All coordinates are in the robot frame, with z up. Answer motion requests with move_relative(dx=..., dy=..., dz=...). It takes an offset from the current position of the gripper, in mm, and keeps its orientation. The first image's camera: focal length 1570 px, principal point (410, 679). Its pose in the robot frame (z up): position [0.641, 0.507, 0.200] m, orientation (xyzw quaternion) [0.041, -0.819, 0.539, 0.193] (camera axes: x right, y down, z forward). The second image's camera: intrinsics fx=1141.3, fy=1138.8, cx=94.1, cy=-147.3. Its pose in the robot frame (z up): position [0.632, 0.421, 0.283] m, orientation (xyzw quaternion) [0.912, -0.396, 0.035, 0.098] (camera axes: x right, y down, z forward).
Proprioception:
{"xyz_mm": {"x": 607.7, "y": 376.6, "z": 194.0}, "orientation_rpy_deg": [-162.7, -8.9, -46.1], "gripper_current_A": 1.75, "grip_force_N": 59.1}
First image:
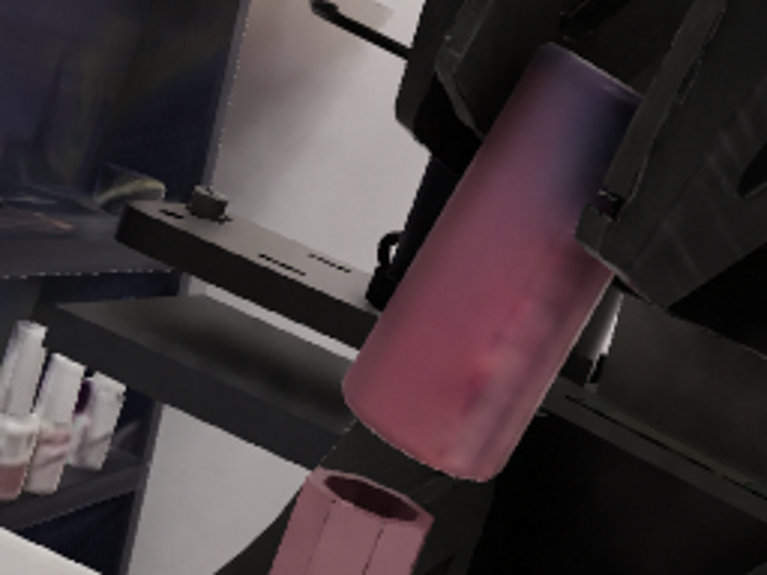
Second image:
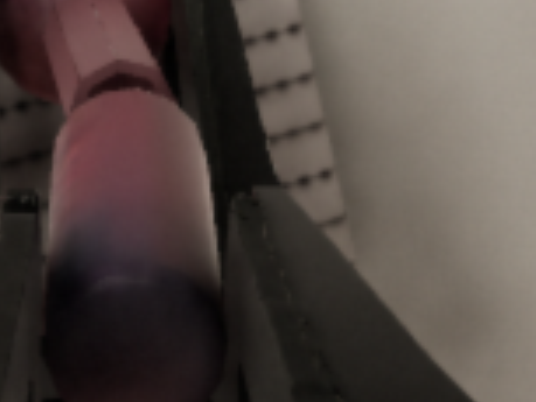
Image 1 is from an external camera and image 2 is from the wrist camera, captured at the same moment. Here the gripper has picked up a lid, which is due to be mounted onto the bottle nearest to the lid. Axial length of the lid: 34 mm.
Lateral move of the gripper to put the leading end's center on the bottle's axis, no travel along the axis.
move_relative(dx=2.2, dy=1.4, dz=0.0)
